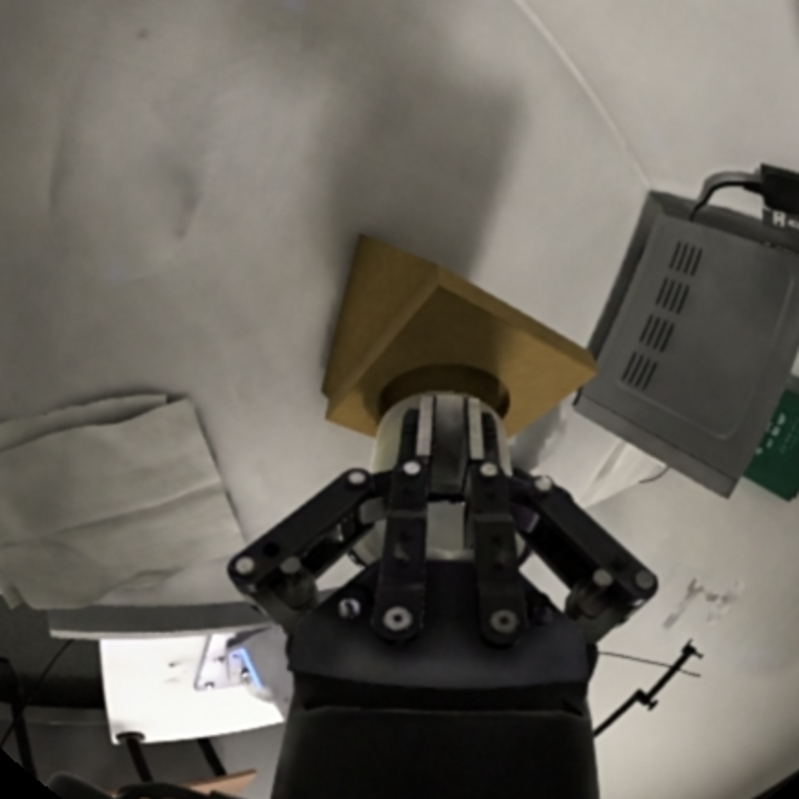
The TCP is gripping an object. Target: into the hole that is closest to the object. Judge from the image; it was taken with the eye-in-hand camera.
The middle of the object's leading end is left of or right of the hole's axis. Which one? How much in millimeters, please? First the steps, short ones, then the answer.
Leading end at [441, 437], hole at [444, 408]
Gap along the axis ≈ 9.8 mm
Pushed straight in, it lands at [441, 425]
Its miss has a component of 3.1 px left
Scale that way ≈ 1.62 px/mm
Offset = 3.1 / 1.62 = 1.9 mm
Answer: Left, 1.9 mm
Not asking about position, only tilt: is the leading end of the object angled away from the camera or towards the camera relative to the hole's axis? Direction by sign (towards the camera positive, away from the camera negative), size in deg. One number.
-13
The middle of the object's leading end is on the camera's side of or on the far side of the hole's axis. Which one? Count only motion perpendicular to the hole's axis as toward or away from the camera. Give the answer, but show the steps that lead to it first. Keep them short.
Leading end at [441, 437], hole at [444, 408]
Gap along the axis ≈ 9.8 mm
Pushed straight in, it lands at [441, 425]
Its miss has a component of 16.8 px away from the camera
Scale that way ≈ 0.92 px/mm
Offset = 16.8 / 0.92 = 18.3 mm
Answer: Far side
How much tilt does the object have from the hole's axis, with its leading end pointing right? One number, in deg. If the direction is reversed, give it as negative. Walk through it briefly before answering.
Leading end at [441, 437]
50 mm back along its center line: [439, 501]
If it were straight, that would be at [443, 511]
The difference has a component of 3.5 px left
At about 1.85 px/mm, that's 3.5 / 1.85 = 1.9 mm
Its rear end leans asin(1.9 / 50) = 2° that way, so its leading end points right
Answer: 2
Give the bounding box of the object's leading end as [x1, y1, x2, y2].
[380, 389, 503, 477]
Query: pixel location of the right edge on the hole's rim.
[509, 404]
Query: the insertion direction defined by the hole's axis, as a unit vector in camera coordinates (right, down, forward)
[0.02, -0.64, 0.77]
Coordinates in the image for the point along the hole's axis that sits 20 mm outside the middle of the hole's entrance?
[444, 435]
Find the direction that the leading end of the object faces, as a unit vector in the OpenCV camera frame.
[0.07, -0.44, 0.89]
